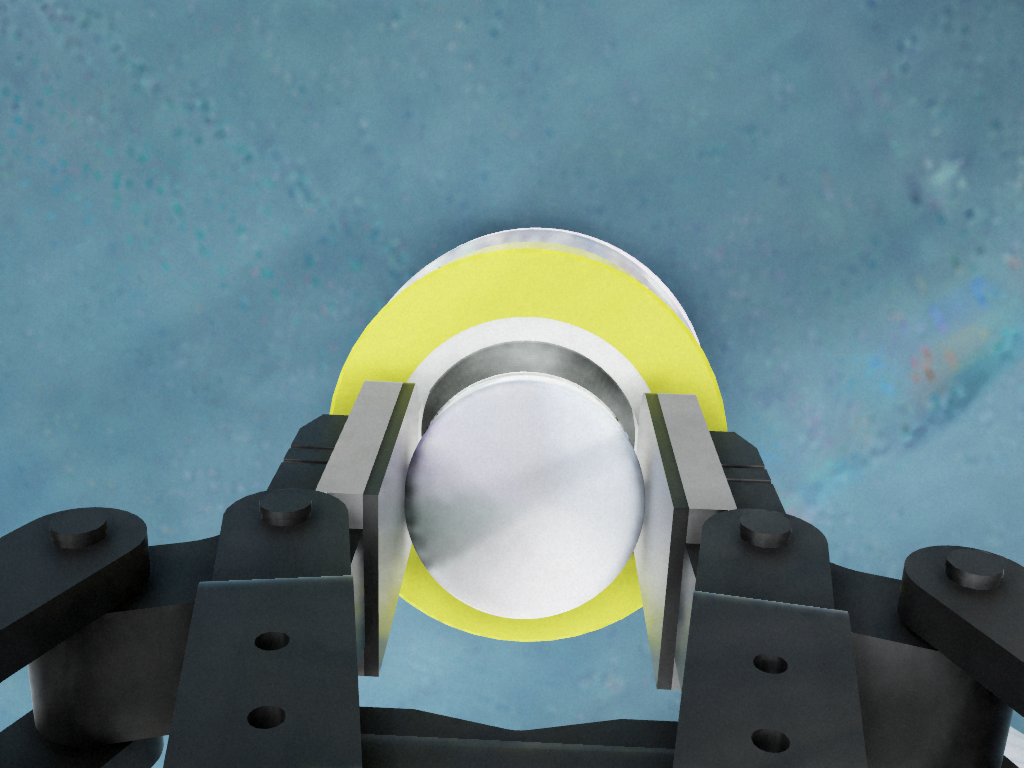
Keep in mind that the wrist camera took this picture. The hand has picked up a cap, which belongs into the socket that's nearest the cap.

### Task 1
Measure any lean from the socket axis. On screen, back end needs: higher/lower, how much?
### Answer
Lower, 4°
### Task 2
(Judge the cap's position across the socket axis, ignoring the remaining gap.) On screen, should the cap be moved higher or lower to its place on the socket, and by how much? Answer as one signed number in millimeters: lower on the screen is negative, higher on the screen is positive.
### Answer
+3.2 mm
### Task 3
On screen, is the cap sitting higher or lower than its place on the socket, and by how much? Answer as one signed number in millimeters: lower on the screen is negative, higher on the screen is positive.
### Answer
-3.2 mm
